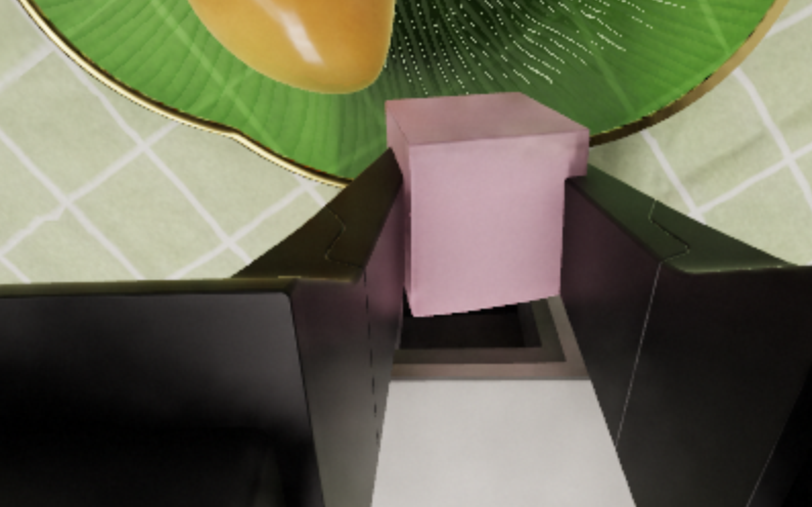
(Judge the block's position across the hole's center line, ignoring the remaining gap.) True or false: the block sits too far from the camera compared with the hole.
False
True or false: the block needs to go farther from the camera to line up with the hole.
True
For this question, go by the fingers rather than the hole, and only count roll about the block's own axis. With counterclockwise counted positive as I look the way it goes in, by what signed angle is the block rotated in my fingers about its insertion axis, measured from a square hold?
9°
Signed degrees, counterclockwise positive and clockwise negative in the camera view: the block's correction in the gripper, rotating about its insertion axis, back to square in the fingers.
-9°
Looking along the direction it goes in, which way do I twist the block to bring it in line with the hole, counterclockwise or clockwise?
Twist it 13° clockwise.
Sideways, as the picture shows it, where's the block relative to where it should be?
Too far right
